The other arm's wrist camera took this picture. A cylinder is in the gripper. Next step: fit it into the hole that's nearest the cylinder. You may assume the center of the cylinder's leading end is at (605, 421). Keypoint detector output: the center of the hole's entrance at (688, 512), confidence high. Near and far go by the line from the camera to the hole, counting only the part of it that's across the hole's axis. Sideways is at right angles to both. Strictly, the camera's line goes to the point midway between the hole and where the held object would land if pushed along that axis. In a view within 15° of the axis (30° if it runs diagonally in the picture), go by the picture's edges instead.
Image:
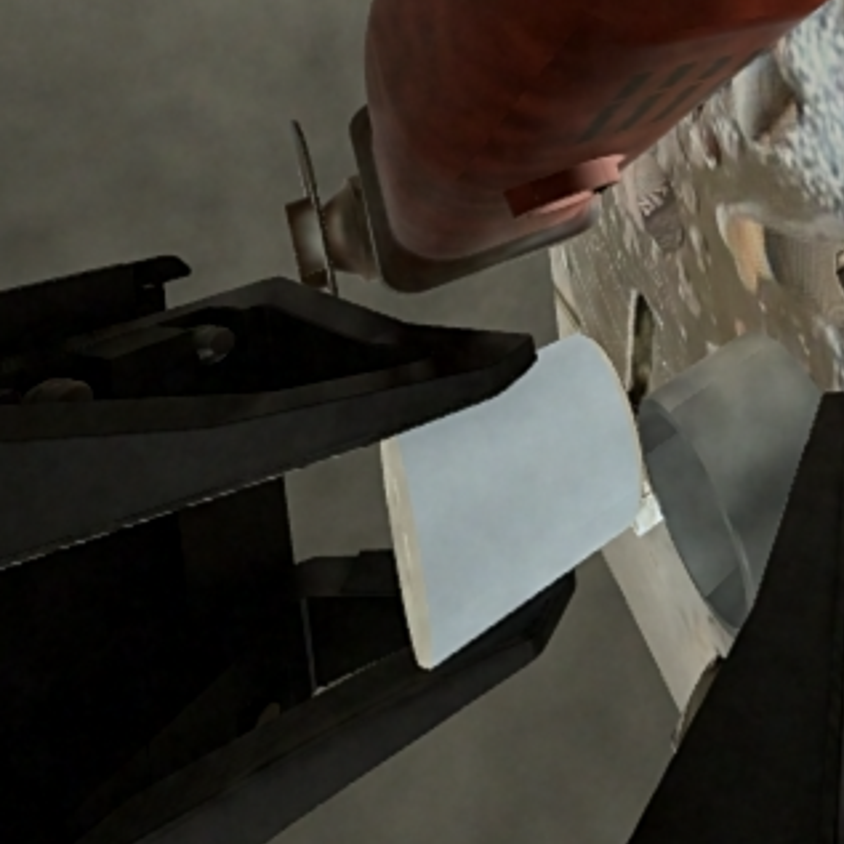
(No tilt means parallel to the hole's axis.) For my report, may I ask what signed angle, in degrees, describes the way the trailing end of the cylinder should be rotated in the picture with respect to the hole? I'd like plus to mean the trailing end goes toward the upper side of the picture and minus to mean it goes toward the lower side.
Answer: -3°
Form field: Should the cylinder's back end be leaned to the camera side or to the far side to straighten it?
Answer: The back end should be leaned 6° to the far side.
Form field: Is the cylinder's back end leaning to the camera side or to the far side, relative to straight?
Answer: The back end leans 6° to the camera side.
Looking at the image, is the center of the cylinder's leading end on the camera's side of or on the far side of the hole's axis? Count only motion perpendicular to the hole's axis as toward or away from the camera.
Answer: Far side
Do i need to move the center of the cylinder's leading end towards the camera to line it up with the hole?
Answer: Yes
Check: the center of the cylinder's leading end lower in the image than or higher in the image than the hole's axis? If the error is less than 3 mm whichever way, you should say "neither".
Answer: Higher
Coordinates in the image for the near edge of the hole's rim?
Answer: (717, 502)
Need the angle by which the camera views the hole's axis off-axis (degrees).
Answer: 77 degrees
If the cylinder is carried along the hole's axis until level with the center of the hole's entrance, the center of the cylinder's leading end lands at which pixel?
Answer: (629, 406)
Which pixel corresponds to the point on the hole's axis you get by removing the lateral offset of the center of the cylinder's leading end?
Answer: (664, 533)
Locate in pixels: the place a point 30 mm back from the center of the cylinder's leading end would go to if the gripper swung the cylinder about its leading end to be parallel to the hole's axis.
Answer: (418, 541)
